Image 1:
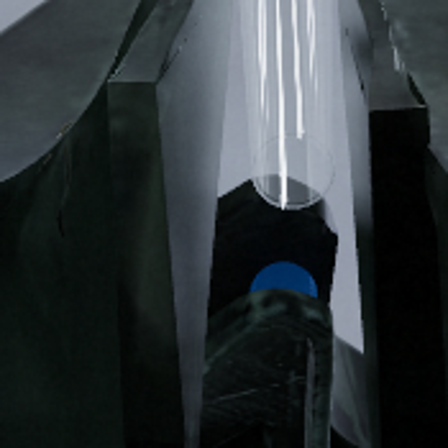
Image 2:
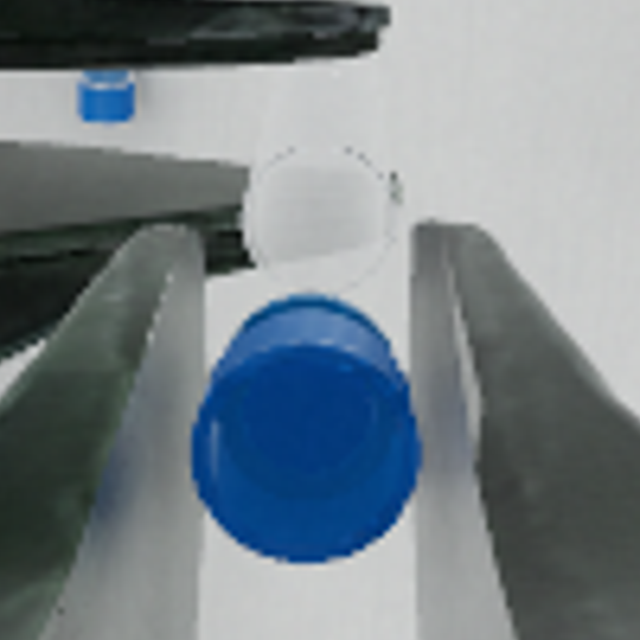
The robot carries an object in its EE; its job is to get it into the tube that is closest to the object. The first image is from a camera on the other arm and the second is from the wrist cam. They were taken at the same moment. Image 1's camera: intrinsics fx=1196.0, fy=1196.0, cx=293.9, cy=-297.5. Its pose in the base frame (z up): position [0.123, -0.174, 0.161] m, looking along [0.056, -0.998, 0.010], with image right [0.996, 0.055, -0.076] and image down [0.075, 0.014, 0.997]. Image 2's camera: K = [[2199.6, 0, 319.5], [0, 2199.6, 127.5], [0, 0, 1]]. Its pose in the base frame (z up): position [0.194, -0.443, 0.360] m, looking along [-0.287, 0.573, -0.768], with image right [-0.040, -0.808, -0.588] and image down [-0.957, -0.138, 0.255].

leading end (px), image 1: x=283, y=290
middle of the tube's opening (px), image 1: x=292, y=170
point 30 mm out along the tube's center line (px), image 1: x=297, y=277
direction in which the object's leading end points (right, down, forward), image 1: [-0.02, -0.81, -0.59]
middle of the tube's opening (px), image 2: x=319, y=221
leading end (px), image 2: x=310, y=371
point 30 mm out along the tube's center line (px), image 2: x=313, y=320
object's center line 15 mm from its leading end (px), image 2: x=305, y=445
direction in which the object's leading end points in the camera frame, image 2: [0.01, -0.17, 0.98]
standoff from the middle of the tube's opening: 33.3 mm
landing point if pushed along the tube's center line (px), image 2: x=316, y=251
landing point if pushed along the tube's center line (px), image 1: x=276, y=172
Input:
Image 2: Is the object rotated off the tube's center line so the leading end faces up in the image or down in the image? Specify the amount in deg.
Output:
0.0°
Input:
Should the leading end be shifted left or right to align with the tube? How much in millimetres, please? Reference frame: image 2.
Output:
right, 0.2 mm
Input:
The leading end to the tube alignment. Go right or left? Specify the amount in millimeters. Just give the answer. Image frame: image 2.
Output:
right, 0.2 mm
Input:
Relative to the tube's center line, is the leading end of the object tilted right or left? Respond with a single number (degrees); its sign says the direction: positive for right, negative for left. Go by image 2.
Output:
0.0
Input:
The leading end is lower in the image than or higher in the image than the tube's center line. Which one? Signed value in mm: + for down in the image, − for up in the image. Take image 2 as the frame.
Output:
2.4
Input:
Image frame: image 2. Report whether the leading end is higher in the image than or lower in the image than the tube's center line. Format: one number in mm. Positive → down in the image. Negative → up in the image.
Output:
2.4
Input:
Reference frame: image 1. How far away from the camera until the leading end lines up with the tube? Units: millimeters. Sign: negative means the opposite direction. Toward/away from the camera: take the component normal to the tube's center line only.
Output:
0.2
